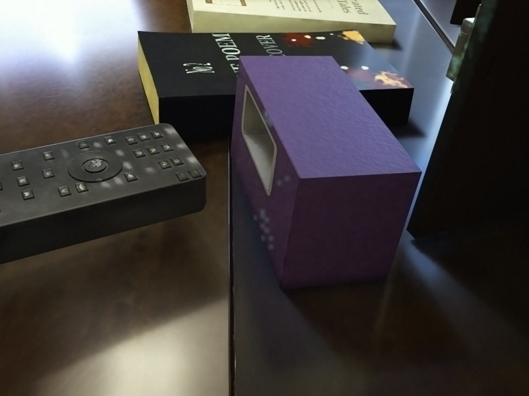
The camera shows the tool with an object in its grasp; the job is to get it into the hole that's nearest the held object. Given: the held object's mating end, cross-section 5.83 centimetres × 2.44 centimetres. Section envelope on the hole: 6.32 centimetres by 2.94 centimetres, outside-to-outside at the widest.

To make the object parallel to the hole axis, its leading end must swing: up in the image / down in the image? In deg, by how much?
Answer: down, 10 degrees

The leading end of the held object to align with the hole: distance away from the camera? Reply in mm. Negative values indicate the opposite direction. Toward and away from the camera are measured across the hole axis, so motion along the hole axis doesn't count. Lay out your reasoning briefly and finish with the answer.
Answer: Leading end at [189, 163], hole at [257, 138]
Gap along the axis ≈ 38.6 mm
Pushed straight in, it lands at [257, 160]
Its miss has a component of 0.3 px farther from the camera
Scale that way ≈ 0.45 px/mm
Offset = 0.3 / 0.45 = 0.7 mm
Final answer: -0.7

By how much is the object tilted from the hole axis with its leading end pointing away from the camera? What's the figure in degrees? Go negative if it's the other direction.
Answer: 9
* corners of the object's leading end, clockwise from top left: [171, 122], [208, 174], [208, 208], [172, 155]
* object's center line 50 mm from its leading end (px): [97, 184]
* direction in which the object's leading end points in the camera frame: [0.89, -0.24, 0.40]
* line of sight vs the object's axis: 73 degrees
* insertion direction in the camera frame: [0.96, -0.06, 0.26]
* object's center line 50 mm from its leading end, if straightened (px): [93, 168]
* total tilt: 14 degrees
